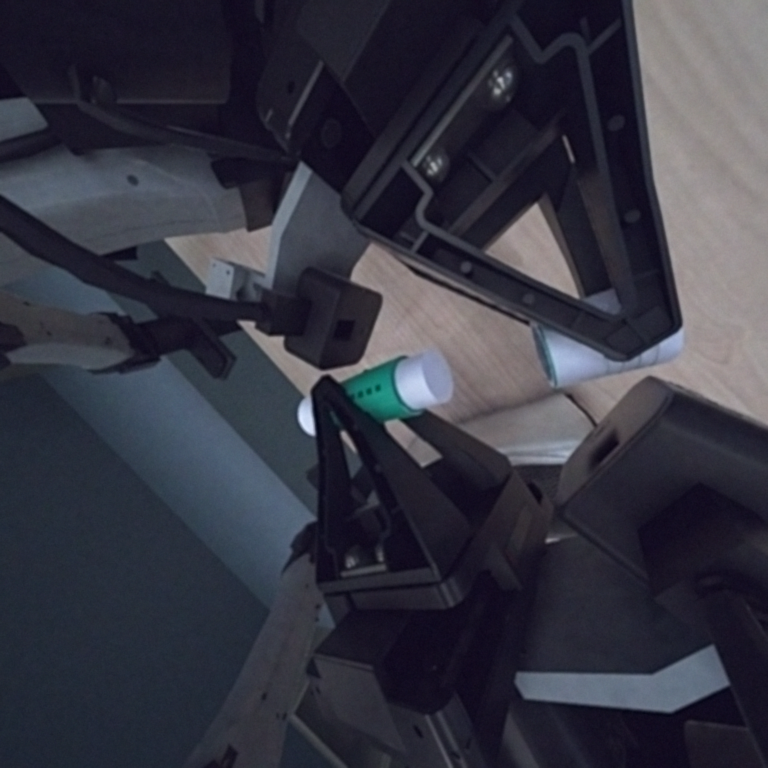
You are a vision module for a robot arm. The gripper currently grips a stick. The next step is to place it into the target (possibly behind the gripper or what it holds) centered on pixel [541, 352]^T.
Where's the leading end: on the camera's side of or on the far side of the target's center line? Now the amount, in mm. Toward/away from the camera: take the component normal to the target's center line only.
Hard to tell from this view: probably between 18.0 mm to the camera's side and 7.0 mm to the camera's side. A closer look or another angle would help.

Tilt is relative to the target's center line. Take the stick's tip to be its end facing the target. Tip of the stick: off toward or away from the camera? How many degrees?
Toward, 15°

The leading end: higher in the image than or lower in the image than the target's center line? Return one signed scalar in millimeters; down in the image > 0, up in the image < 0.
-2.7

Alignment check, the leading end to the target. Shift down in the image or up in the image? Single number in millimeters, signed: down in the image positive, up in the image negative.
2.7

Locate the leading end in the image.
[438, 375]

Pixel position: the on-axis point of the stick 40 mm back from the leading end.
[364, 399]

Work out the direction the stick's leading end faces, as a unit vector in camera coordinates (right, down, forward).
[0.72, -0.26, -0.65]

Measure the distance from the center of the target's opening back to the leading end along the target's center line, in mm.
33.2 mm

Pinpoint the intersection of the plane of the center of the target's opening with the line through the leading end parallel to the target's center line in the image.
[542, 343]

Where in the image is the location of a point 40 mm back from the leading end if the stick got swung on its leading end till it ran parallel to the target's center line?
[349, 402]
